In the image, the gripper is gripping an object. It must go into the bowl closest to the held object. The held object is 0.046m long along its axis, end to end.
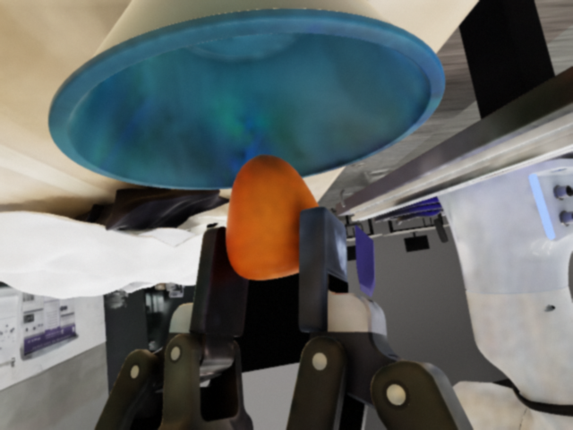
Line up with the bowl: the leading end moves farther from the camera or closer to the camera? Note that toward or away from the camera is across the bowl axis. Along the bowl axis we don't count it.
Closer
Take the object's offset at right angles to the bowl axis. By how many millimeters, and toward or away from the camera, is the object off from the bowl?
8.2 mm away from the camera.
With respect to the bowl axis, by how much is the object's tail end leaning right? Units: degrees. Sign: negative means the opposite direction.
1
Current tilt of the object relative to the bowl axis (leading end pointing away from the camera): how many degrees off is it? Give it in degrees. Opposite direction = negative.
-4
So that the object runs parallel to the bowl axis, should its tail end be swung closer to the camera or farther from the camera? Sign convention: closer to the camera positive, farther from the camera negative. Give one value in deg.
4
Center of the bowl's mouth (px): x=258, y=145
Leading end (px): x=261, y=154
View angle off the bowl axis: 70°
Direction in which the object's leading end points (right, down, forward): [-0.17, -0.98, 0.07]
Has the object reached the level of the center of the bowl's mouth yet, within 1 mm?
Yes
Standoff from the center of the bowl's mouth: 0.5 mm
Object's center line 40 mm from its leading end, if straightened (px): x=277, y=260
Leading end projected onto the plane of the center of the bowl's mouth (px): x=261, y=153
